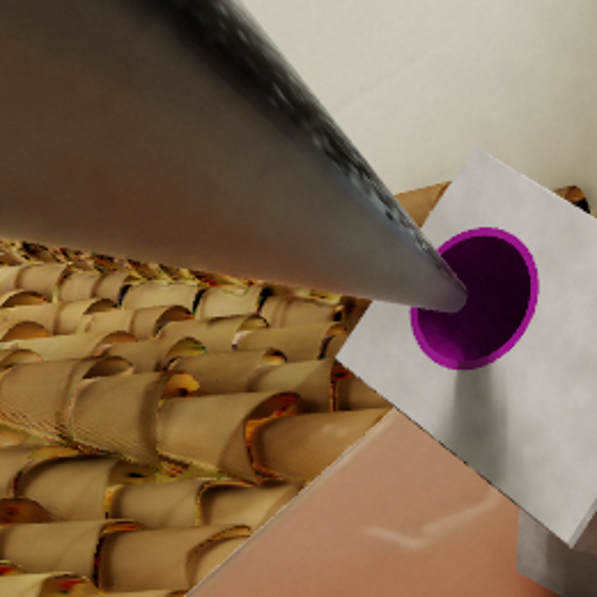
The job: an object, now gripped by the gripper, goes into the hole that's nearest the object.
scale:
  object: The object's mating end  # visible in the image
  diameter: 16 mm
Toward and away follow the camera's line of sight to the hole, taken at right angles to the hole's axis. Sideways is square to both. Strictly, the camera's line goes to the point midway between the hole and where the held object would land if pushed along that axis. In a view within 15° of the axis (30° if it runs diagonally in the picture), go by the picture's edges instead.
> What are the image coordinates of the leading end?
(462, 302)
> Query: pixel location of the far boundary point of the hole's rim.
(426, 273)
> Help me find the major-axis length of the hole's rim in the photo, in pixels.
132
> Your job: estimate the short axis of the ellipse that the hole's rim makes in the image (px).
106
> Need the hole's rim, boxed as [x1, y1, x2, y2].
[417, 235, 530, 361]
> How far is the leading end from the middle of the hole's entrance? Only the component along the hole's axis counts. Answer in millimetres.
3.7 mm
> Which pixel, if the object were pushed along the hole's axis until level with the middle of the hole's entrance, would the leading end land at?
(477, 310)
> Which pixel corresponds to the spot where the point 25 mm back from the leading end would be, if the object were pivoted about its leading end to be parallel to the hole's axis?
(336, 237)
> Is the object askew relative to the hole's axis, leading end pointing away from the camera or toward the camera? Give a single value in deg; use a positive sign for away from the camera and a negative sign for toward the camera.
0
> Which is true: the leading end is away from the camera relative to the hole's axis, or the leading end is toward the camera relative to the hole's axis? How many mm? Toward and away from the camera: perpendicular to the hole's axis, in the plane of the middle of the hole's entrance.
1.6 mm toward
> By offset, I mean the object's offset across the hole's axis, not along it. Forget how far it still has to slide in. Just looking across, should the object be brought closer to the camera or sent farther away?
farther away
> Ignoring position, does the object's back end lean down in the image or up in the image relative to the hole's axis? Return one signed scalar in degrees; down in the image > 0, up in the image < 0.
-2
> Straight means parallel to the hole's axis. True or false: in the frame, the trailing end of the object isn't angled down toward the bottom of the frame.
True
